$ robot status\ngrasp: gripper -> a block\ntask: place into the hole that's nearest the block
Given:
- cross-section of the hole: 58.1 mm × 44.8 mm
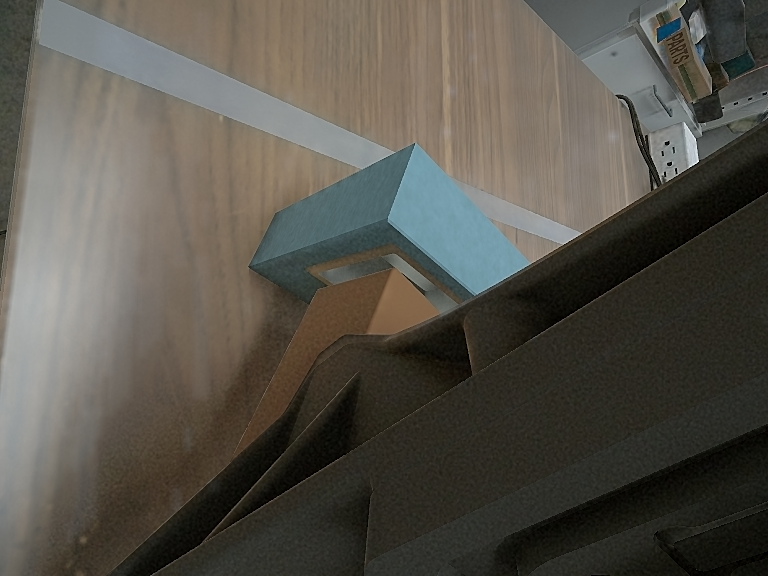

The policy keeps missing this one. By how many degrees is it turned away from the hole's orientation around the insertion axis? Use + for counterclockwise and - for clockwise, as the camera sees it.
-2°

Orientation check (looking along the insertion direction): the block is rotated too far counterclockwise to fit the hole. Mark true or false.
False

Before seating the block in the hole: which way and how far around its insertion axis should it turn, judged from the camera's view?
counterclockwise 2°

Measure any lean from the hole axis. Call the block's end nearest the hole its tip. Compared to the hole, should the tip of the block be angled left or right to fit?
Left.

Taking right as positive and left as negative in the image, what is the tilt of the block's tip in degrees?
2°

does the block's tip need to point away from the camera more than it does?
no

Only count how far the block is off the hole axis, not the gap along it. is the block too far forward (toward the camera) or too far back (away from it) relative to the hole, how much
too far forward, 5.7 mm

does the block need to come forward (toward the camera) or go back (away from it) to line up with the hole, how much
back, 5.7 mm
